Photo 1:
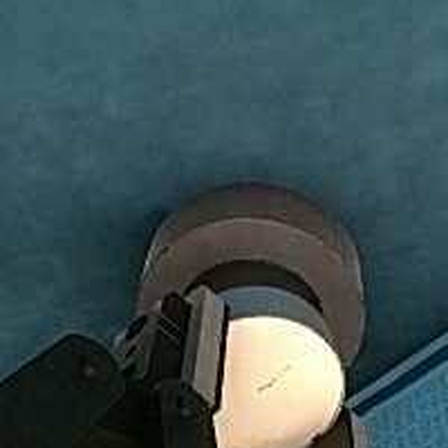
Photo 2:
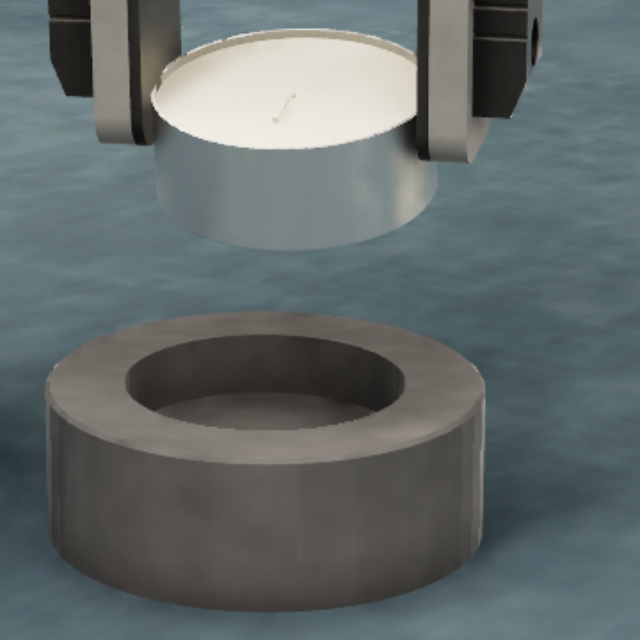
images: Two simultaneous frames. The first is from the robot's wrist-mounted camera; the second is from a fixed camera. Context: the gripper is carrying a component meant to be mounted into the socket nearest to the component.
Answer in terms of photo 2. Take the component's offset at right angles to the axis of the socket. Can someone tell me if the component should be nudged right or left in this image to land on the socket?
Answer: It should be nudged left.
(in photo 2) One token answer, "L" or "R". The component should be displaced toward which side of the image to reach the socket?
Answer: L
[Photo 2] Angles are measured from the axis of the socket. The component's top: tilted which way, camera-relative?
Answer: Toward the camera.
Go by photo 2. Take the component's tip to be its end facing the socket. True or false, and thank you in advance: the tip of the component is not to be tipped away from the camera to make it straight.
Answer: True
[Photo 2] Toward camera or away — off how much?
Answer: 10.7 mm toward the camera.
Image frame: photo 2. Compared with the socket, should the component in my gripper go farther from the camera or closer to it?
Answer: It should go farther from the camera.
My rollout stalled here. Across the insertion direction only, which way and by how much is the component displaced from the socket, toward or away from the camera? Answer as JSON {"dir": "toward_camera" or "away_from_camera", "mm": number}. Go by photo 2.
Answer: {"dir": "toward_camera", "mm": 10.7}
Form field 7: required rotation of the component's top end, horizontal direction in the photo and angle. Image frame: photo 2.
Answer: Right, 2°
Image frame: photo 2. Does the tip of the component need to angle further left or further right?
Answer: Further left
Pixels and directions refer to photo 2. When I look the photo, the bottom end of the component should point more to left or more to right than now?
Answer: left
